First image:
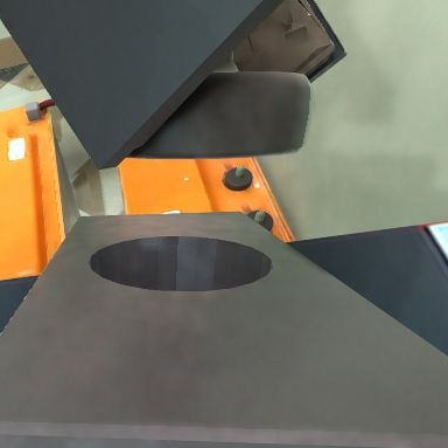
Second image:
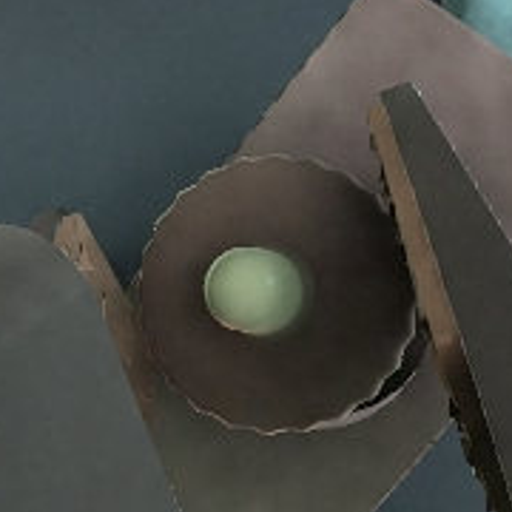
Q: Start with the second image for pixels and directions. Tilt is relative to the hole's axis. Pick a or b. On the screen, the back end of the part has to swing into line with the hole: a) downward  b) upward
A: a

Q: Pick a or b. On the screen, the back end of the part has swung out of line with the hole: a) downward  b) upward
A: b

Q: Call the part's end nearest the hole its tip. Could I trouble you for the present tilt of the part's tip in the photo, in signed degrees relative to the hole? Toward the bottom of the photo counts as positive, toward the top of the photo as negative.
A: +2°

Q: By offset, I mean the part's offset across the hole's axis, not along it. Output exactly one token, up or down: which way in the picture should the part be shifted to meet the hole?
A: down

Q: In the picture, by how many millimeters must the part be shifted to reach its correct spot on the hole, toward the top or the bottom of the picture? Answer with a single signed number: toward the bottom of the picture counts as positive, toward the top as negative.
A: +2.8 mm

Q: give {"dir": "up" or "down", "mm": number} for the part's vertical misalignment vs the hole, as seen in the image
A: {"dir": "up", "mm": 2.8}
